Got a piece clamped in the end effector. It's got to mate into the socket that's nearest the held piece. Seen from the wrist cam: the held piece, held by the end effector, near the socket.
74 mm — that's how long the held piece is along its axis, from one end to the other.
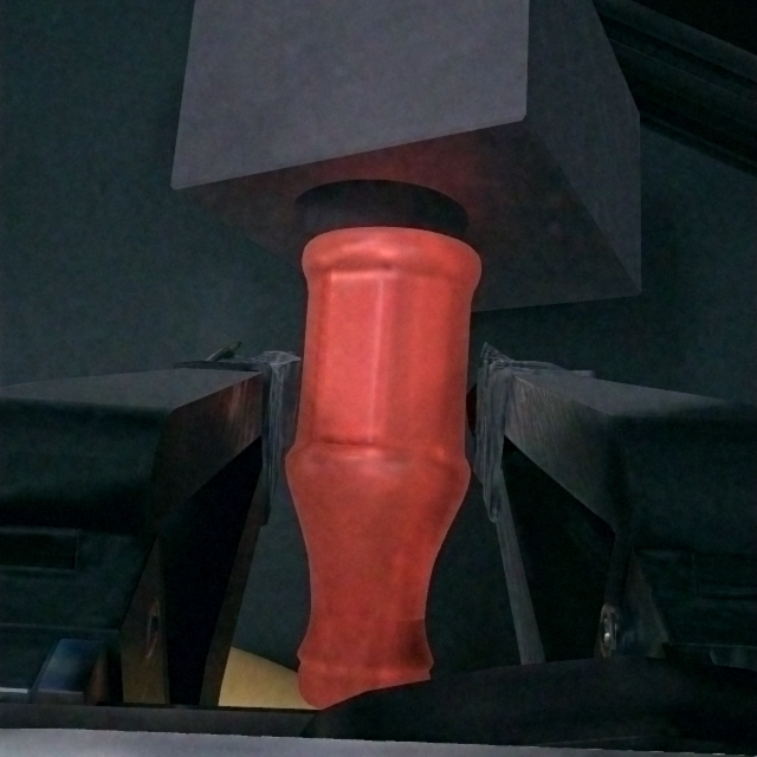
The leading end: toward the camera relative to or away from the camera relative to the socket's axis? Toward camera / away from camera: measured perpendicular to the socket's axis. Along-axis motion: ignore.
toward
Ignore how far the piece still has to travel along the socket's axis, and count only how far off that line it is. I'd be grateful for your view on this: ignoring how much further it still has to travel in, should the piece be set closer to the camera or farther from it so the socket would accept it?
farther
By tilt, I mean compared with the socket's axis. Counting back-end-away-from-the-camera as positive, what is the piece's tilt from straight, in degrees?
6 degrees
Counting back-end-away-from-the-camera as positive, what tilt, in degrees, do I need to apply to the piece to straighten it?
-6 degrees
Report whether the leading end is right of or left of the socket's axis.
right
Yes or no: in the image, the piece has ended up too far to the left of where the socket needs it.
No
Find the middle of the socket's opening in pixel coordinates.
(380, 218)
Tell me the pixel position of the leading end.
(392, 250)
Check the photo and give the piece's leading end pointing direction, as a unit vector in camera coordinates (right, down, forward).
[0.06, -0.99, 0.15]
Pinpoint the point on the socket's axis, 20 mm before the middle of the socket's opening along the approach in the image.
(372, 323)
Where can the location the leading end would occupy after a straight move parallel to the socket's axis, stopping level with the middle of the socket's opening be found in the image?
(395, 202)
